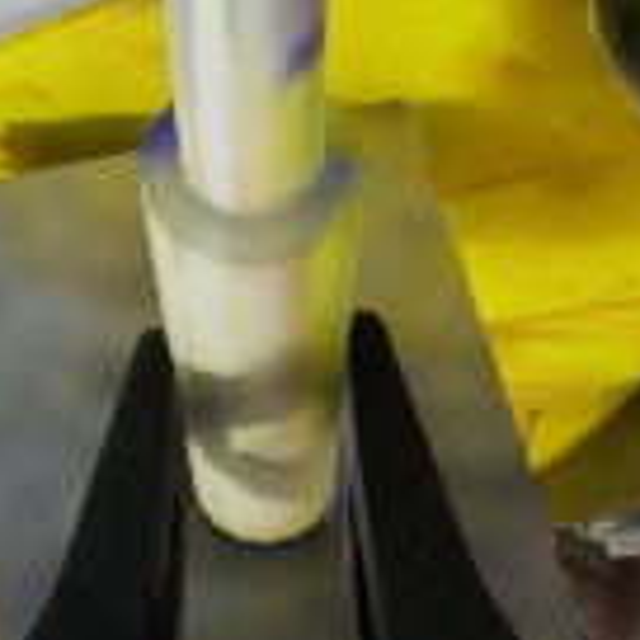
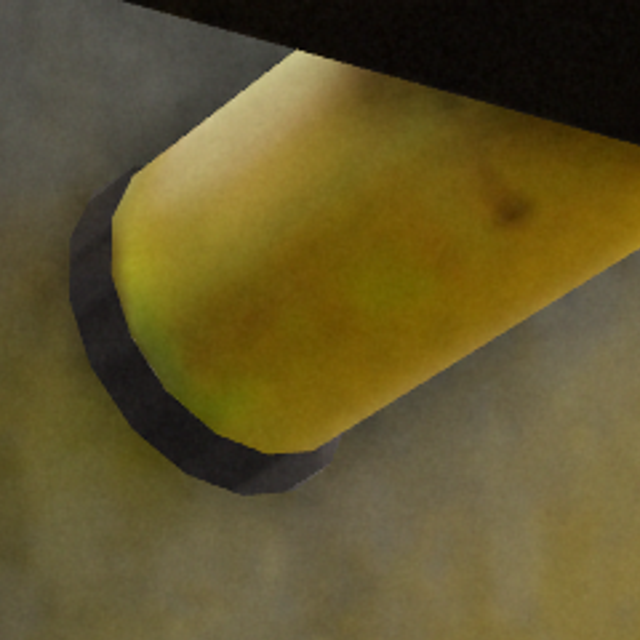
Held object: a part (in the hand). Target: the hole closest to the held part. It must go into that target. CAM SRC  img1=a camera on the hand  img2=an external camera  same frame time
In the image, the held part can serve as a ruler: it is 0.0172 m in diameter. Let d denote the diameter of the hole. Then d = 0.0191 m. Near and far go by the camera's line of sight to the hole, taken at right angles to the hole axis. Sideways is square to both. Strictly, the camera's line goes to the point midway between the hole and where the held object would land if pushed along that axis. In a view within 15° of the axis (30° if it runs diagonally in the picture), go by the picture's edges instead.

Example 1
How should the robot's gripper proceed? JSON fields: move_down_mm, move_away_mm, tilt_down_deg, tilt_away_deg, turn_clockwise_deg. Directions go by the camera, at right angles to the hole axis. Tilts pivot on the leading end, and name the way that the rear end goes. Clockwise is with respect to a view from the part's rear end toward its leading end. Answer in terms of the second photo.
{"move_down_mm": 0.3, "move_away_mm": -0.1, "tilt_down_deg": 0, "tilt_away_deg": -1, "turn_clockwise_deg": 0}
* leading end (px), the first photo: x=264, y=476
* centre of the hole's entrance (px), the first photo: x=266, y=479
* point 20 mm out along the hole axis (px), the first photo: x=266, y=427
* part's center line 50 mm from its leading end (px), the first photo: x=258, y=310
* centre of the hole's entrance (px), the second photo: x=214, y=328
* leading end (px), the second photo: x=233, y=308
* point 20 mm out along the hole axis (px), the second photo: x=468, y=151
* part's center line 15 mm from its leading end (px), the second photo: x=425, y=174
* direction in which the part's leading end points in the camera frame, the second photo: [-0.60, 0.31, 0.74]
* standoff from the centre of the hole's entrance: 1.9 mm
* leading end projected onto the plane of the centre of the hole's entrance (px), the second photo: x=211, y=323
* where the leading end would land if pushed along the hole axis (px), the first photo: x=264, y=481
